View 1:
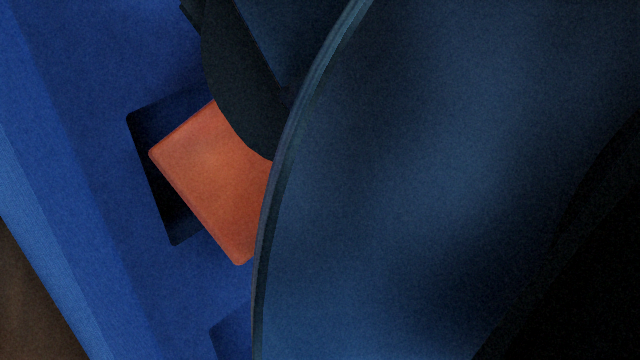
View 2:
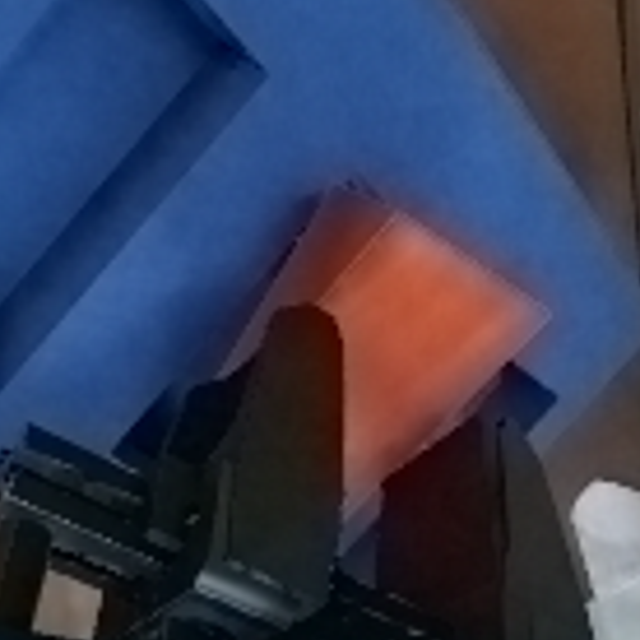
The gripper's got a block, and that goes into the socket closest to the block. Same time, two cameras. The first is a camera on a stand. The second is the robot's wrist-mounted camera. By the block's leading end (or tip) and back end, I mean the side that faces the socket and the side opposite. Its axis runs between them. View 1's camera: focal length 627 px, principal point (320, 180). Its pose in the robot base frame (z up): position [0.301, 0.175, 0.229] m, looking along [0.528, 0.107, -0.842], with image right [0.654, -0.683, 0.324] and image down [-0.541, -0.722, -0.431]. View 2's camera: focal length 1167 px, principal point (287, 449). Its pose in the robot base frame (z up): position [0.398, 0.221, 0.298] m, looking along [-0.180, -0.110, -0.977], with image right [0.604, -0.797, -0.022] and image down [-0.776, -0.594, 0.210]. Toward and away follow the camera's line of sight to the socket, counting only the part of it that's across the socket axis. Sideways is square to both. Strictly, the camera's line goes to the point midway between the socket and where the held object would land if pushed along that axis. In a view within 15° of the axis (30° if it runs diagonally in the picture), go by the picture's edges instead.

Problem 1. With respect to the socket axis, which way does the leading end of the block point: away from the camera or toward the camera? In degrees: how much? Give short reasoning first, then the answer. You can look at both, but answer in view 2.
If it were straight, the block would be seen about 48° from end-on
It's seen about 25° from end-on
Its back end leans 48 - 25 = 23° toward the camera, so its leading end points away from the camera
=> Away, 23°

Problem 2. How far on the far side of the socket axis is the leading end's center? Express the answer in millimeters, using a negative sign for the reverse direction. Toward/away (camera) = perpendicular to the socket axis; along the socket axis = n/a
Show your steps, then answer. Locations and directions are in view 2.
View 2: leading end at (310, 384), socket at (282, 359)
View 1: leading end at (279, 131), socket at (255, 127)
Let g be the gap along the axis, d the offset away from view 2's camera, and s the offset downward in view 2
s ≈ -0.3 mm
In view 2 it looks 6.0 mm out along the axis: 0.72 g + 0.7 d = 6.0
In view 1 it looks 0.1 mm across the axis (down is positive): 0.89 d + 0.46 s = 0.1
Solving: g = 8.1 mm, d = 0.3 mm
=> +0.3

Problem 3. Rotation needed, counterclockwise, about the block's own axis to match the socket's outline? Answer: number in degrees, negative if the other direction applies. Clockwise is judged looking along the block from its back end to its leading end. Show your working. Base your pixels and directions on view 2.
Across its leading end, its midline runs from (218, 532) to (407, 228)
Matched to the socket, that would run from (194, 518) to (430, 246)
So it's rolled about 10° counterclockwise
=> -10
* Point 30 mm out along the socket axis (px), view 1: (350, 142)
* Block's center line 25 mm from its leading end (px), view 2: (363, 438)
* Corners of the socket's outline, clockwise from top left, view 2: (356, 169), (445, 269), (219, 521), (105, 457)
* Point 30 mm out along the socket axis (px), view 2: (386, 461)
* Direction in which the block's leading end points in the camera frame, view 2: [-0.28, -0.36, 0.89]
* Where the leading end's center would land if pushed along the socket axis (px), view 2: (284, 358)
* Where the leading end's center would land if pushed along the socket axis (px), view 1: (256, 127)

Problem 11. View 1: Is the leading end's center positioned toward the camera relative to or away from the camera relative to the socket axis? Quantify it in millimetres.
Away, 0.3 mm

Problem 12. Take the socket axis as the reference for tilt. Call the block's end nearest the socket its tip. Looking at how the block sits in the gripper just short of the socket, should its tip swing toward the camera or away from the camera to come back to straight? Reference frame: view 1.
Its tip should swing 11° toward the camera.

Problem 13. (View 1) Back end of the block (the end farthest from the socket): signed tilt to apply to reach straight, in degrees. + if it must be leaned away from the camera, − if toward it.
11°

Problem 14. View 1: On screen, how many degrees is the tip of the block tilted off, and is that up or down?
20°, down
